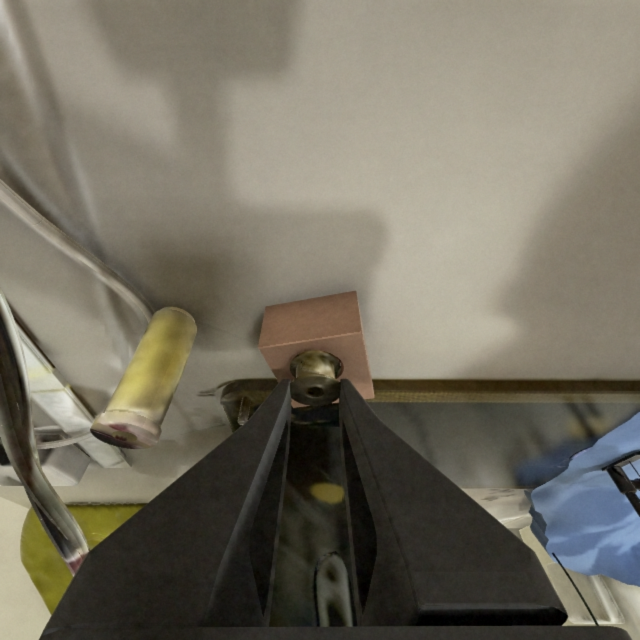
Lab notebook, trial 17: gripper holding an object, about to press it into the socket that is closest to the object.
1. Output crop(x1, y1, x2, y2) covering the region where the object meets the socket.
crop(250, 320, 350, 420)
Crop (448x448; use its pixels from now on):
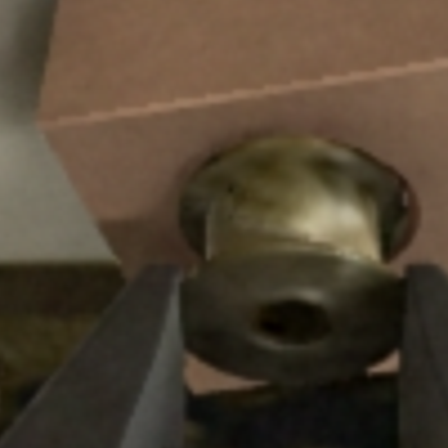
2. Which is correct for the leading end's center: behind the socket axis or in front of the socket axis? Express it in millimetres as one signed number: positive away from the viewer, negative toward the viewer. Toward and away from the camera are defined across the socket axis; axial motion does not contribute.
-5.0
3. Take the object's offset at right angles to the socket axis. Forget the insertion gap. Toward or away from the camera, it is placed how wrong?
Too much toward the camera
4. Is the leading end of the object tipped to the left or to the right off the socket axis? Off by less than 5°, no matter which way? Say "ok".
ok
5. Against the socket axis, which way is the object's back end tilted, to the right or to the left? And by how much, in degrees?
0°
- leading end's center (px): [292, 210]
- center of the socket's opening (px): [299, 218]
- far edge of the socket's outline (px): [299, 286]
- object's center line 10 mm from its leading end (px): [292, 306]
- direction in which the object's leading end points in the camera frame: [-0.01, -0.69, 0.72]
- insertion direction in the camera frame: [0.00, -0.71, 0.71]
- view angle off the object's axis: 53°
